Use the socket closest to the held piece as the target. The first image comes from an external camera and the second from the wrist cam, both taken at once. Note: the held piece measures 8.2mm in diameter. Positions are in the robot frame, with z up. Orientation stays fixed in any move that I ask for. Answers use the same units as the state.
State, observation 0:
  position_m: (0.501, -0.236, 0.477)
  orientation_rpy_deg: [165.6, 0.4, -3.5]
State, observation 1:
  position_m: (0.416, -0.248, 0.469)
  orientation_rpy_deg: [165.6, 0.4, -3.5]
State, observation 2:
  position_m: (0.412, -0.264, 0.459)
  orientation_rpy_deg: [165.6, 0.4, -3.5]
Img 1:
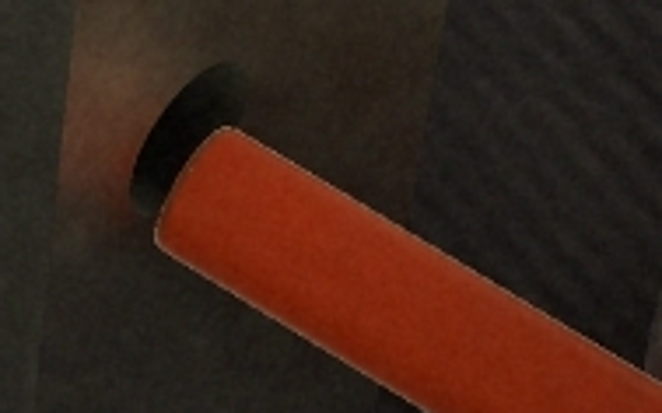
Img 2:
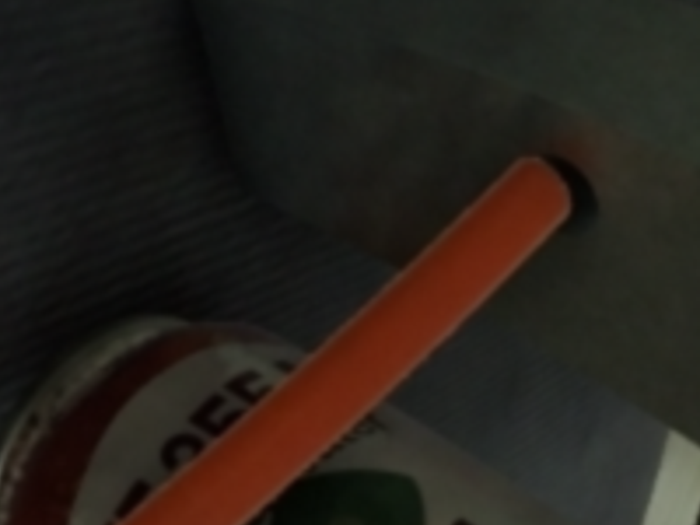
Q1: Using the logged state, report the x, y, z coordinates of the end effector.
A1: (0.412, -0.264, 0.459)
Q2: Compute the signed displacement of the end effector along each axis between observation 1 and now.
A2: (-0.004, -0.016, -0.010)
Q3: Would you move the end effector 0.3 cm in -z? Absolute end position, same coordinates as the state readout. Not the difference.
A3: (0.412, -0.264, 0.456)
